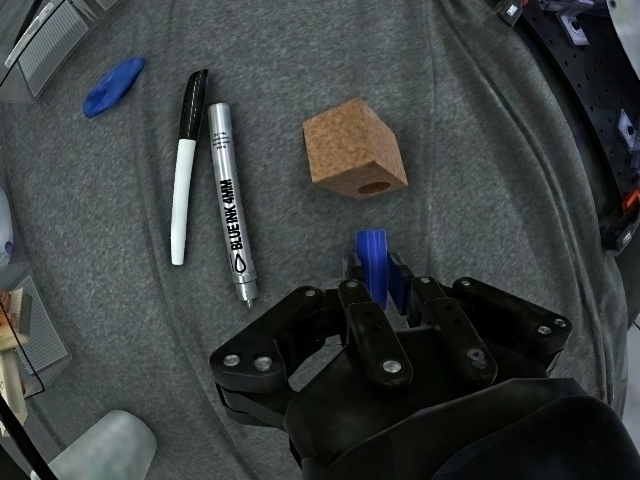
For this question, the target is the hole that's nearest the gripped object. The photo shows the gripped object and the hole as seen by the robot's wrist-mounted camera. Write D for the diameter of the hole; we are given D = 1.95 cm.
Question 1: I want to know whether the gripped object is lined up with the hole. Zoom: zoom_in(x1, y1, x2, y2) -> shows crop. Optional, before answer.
zoom_in(250, 150, 410, 310)
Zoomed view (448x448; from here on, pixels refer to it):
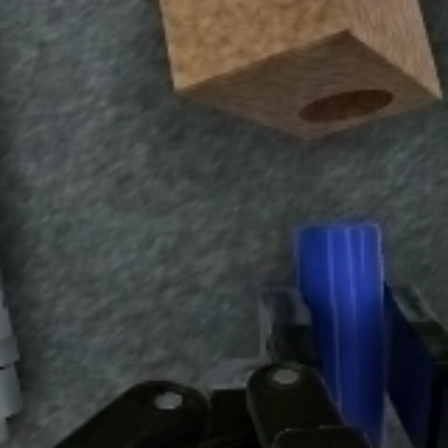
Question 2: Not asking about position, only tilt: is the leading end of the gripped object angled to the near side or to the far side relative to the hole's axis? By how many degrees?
8° to the near side
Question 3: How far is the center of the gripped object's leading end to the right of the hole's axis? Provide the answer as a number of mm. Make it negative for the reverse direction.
-6.6
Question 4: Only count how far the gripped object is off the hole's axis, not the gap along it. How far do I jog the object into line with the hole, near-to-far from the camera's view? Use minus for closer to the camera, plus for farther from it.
-9.7 mm
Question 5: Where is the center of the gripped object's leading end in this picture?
(337, 225)
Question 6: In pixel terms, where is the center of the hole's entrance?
(346, 106)
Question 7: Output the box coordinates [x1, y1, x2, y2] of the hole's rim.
[298, 89, 393, 122]
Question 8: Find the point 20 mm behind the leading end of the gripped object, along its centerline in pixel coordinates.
(341, 322)
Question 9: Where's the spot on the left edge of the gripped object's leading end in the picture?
(295, 227)
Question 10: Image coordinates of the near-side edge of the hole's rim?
(344, 92)
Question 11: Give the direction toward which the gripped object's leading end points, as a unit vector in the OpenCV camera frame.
[-0.05, -1.00, -0.02]
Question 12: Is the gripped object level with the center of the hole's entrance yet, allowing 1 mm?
no
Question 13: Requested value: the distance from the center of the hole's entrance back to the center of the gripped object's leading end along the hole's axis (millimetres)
21.6
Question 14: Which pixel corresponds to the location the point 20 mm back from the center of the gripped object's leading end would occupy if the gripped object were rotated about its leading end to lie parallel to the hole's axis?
(354, 321)
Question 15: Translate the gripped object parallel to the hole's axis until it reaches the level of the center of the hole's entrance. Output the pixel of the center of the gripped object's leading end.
(317, 125)
